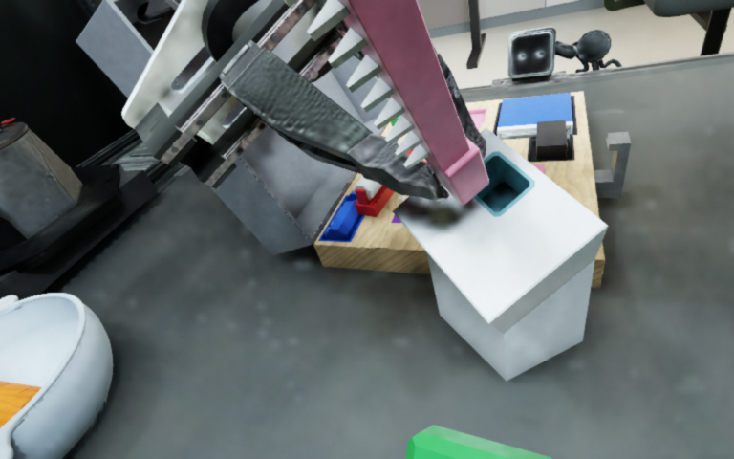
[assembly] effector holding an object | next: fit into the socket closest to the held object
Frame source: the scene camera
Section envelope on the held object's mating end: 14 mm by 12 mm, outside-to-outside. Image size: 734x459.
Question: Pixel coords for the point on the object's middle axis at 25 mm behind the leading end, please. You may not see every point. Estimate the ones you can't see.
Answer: [447, 146]

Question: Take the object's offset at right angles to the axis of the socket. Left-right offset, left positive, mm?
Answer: 10.0 mm

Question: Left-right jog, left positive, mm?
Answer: -10.0 mm

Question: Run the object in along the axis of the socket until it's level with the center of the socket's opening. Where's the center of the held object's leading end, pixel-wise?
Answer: [469, 194]

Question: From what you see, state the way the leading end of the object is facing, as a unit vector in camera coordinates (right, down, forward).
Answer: [0.40, 0.29, 0.87]

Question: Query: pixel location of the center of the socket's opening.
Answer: [496, 183]

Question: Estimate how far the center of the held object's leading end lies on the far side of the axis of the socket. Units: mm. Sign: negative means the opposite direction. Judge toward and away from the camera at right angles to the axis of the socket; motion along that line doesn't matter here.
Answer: -0.4

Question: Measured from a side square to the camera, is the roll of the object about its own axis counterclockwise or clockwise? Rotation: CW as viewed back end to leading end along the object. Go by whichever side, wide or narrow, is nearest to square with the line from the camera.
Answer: counterclockwise

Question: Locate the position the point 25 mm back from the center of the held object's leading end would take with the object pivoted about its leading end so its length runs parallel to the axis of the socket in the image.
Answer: [446, 146]

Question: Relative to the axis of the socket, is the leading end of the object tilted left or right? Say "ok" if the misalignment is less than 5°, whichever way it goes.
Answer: ok

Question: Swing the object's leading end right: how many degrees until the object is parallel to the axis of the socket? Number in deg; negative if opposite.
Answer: 1

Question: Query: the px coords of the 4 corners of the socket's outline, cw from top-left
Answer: [463, 182], [496, 153], [532, 183], [496, 214]

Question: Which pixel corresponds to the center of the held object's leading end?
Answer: [463, 181]

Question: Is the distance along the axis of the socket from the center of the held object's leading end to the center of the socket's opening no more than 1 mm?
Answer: no

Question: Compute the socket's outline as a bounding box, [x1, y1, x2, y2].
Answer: [463, 153, 532, 214]

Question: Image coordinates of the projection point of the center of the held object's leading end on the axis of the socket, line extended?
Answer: [492, 169]

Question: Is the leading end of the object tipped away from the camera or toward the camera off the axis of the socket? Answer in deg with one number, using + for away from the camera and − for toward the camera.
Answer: 1

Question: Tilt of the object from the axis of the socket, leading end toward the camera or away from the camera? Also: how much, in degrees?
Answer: 1° away

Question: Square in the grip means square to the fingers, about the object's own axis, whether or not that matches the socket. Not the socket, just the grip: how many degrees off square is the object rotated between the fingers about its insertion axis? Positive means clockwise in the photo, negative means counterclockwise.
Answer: 5°

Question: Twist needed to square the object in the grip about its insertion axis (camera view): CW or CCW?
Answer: CCW
